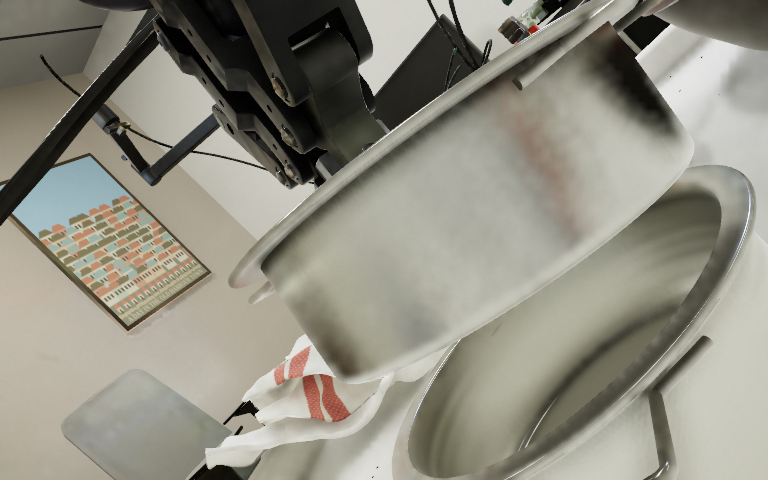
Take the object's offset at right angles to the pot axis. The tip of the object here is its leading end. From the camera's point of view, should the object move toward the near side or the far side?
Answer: Toward the far side.
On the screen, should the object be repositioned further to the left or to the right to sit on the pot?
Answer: It should be repositioned further to the left.
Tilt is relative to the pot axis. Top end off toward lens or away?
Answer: away
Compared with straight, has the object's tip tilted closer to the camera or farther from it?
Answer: Closer to the camera.
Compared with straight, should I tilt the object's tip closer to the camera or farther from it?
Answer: Farther from the camera.
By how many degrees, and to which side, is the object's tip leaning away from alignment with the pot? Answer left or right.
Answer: 9.8 degrees, left
